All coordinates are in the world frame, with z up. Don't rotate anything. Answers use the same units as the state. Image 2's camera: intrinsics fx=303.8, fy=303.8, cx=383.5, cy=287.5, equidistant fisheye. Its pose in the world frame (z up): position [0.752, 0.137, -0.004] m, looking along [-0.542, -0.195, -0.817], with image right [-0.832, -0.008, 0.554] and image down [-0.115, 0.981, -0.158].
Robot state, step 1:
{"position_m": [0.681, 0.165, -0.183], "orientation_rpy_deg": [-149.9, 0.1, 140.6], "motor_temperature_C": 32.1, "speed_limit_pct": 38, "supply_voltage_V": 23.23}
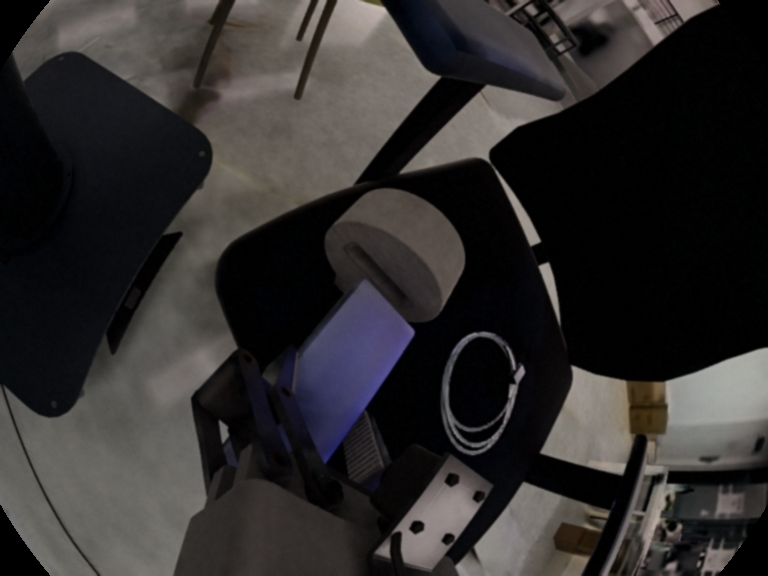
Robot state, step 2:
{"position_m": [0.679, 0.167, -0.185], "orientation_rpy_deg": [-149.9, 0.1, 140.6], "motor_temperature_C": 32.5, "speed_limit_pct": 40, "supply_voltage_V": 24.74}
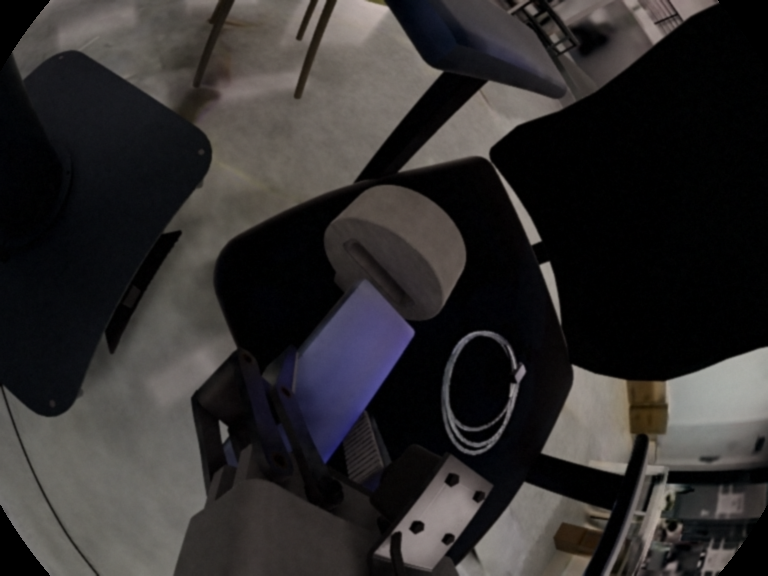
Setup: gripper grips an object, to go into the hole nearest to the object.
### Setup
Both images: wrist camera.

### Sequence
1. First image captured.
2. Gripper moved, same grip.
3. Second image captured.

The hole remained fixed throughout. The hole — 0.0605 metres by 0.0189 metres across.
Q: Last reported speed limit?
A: 40%
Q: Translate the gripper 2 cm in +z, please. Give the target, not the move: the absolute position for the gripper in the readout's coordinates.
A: [0.679, 0.167, -0.165]
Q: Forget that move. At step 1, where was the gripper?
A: [0.681, 0.165, -0.183]
